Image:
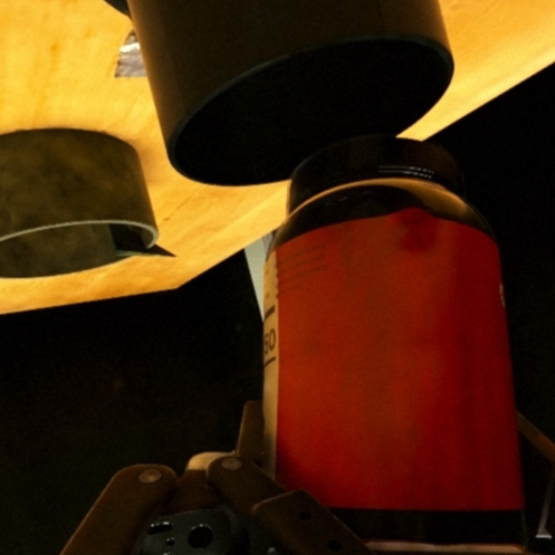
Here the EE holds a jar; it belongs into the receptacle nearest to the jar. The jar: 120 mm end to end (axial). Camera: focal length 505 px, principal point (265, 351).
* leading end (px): (371, 189)
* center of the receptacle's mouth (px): (307, 129)
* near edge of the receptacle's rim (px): (281, 61)
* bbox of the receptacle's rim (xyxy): [175, 40, 446, 185]
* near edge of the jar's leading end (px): (368, 134)
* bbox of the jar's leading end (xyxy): [286, 132, 462, 230]
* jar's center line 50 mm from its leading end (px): (377, 334)
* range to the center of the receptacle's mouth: 15.5 cm
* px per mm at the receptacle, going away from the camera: 1.4
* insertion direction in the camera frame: [-0.25, -0.97, 0.00]
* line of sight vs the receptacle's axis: 68 deg
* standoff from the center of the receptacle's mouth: 14.2 mm
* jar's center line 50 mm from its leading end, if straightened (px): (408, 336)
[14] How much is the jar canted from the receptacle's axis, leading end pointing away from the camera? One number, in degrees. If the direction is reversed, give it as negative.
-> +18
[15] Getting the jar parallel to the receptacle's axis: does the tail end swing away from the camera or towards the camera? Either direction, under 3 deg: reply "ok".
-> away
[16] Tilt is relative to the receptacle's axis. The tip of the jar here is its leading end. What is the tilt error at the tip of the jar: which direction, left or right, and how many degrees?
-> Right, 11°
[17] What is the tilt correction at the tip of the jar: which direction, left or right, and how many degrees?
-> Left, 11°
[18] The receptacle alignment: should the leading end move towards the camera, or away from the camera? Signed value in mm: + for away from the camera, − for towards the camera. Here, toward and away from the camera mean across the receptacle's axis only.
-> -29.0
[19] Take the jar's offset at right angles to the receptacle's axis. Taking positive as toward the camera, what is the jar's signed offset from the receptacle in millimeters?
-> -29.0 mm
